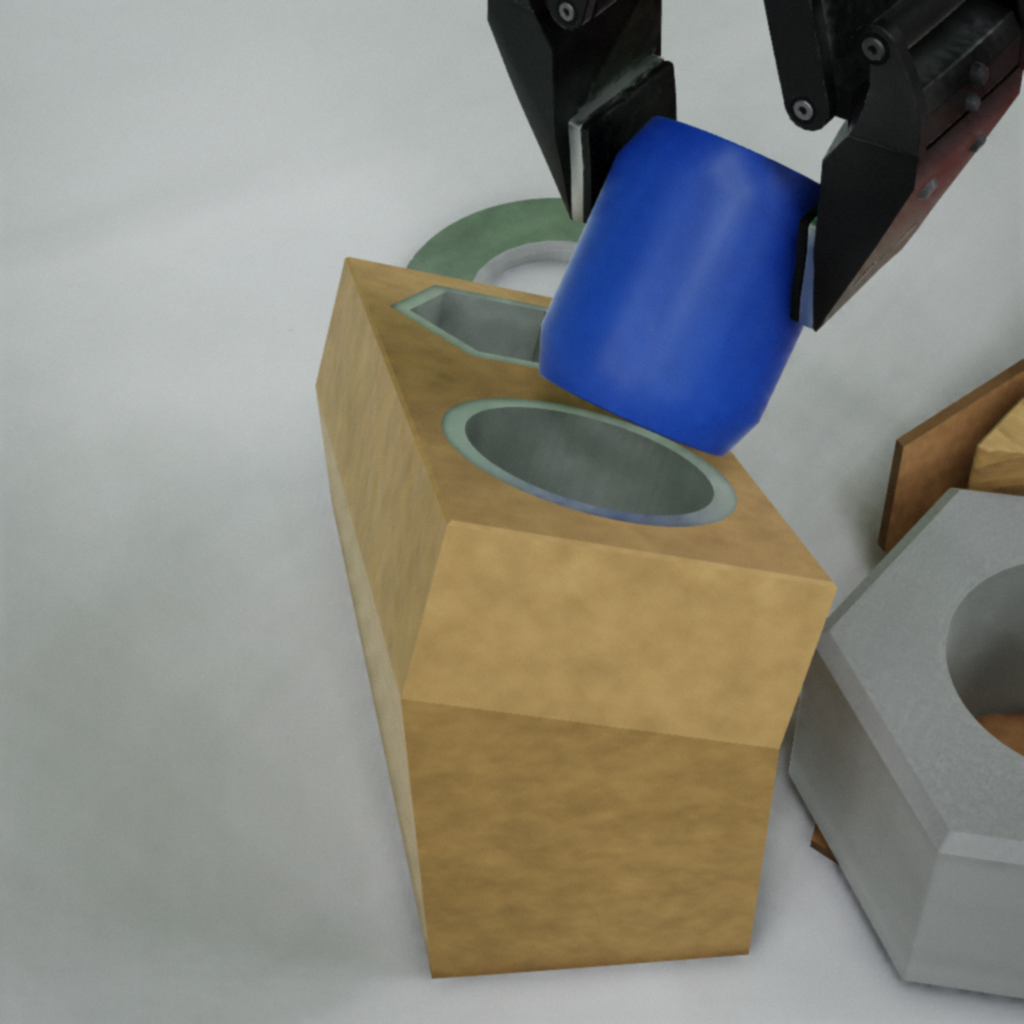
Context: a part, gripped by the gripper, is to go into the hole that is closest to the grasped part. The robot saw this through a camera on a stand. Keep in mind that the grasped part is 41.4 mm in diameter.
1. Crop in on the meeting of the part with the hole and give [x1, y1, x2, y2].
[330, 0, 940, 610]
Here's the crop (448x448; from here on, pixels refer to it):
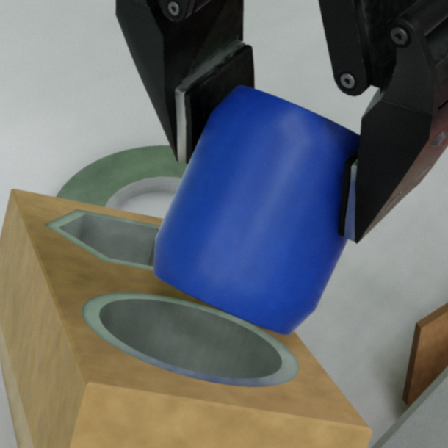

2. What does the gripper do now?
Tilt the part's rear end 8° to the left and 13° toward the viewer, pivoting on its leading end. Move the part 5 mm to the left and 5 mm toward the viewer. Then slide it straight in.
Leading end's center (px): (221, 304)
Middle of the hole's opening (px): (190, 336)
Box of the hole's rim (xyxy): [99, 299, 281, 378]
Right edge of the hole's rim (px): (282, 363)
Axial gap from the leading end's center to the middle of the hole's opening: 8 mm
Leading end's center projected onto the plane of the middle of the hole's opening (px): (211, 335)
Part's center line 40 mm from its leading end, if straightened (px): (269, 142)
